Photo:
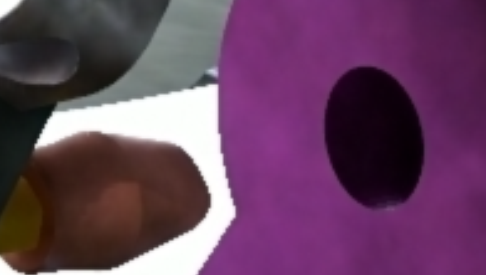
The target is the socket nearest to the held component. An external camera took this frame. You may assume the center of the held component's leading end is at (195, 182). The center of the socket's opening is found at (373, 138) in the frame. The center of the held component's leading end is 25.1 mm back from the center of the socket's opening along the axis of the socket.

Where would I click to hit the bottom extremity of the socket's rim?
(388, 210)

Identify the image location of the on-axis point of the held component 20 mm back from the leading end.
(36, 211)

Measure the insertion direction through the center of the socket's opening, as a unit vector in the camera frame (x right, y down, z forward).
[0.74, -0.12, 0.66]

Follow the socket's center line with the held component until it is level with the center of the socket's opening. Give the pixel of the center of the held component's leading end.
(384, 143)

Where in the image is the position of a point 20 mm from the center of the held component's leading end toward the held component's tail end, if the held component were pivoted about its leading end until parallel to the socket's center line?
(36, 215)

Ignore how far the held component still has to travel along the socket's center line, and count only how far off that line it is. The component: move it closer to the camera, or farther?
Farther

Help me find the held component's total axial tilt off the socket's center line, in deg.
1°
